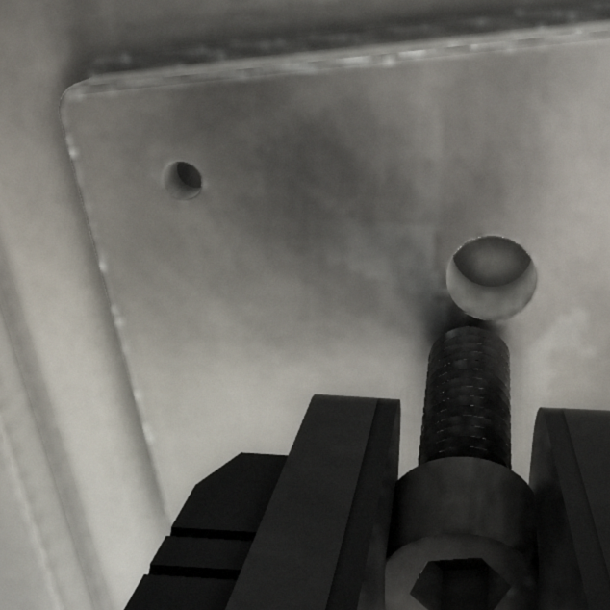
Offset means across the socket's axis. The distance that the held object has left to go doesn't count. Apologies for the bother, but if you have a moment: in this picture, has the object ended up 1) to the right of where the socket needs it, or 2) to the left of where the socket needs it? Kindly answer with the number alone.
2
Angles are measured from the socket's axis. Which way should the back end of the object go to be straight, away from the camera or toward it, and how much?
Toward the camera, 12 degrees.
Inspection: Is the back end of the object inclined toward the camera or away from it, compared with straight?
The back end is inclined 12° away from the camera.
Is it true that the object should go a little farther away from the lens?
No
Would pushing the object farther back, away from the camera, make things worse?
Yes
